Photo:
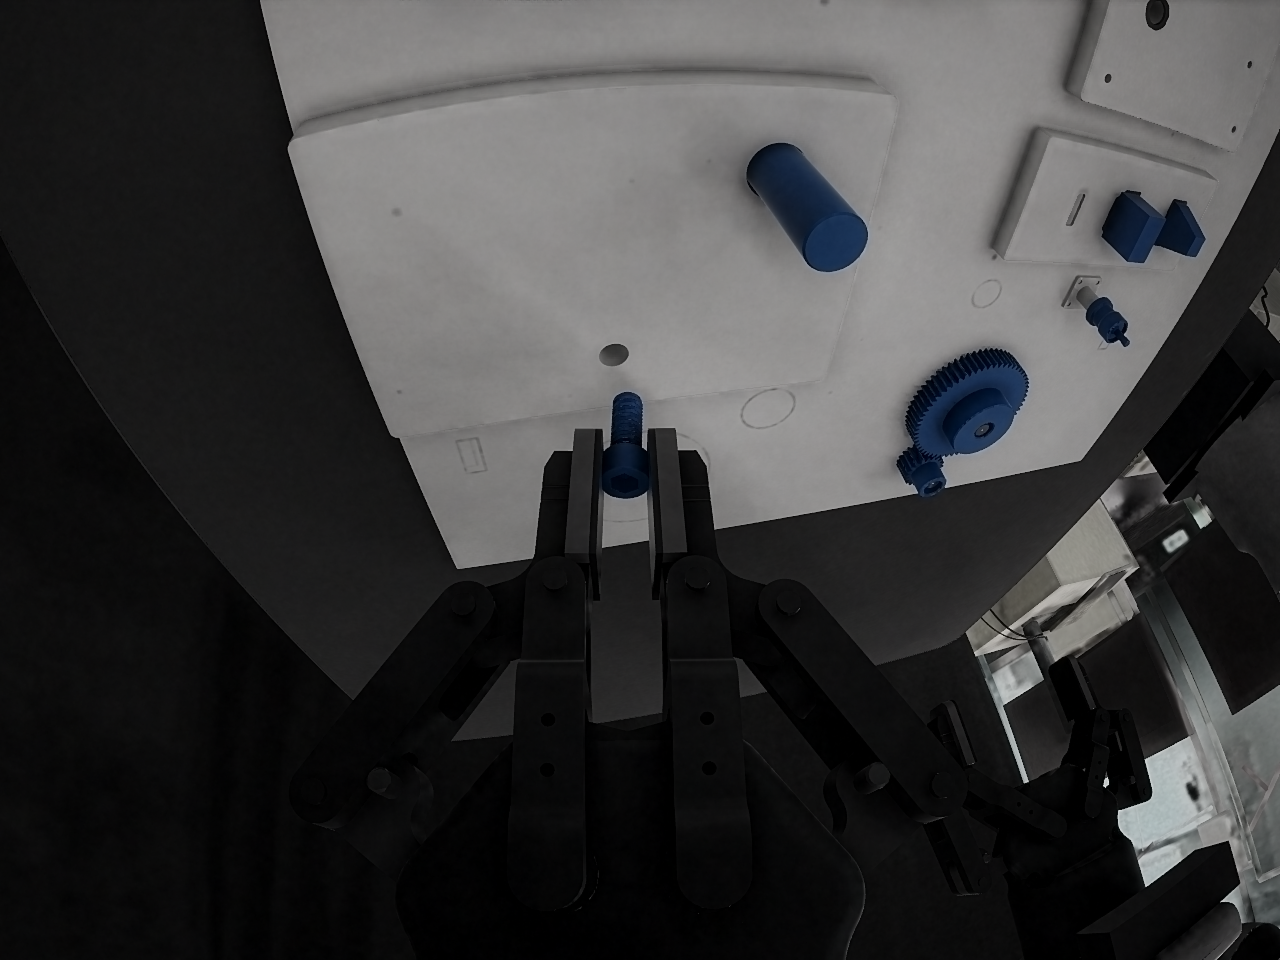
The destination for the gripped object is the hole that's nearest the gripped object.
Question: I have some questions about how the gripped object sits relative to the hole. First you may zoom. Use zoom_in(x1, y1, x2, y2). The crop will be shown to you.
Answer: zoom_in(530, 300, 740, 510)
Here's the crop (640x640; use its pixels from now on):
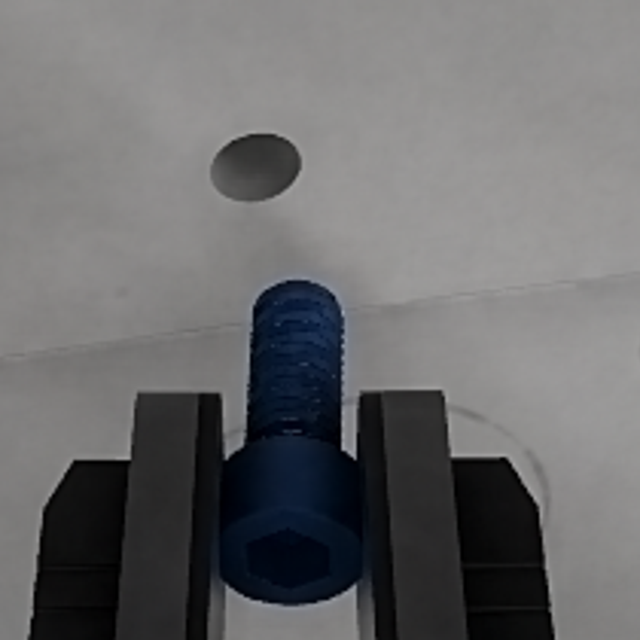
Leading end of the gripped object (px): [298, 312]
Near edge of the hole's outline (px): [247, 136]
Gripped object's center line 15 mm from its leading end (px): [293, 437]
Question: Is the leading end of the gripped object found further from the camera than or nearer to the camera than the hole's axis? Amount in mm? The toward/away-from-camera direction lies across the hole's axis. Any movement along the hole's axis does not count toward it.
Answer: 4 mm nearer
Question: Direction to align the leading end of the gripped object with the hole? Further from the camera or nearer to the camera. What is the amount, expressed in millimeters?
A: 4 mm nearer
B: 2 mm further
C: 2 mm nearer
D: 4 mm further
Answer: D
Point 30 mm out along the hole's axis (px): [311, 390]
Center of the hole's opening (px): [255, 169]
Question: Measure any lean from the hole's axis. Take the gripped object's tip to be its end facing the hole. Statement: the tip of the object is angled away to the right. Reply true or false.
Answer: true
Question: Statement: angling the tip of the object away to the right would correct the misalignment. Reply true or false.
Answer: false
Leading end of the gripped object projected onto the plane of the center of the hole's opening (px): [253, 137]
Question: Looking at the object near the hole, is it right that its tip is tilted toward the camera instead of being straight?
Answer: No
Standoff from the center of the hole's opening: 24 mm
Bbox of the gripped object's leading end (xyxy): [252, 279, 344, 345]
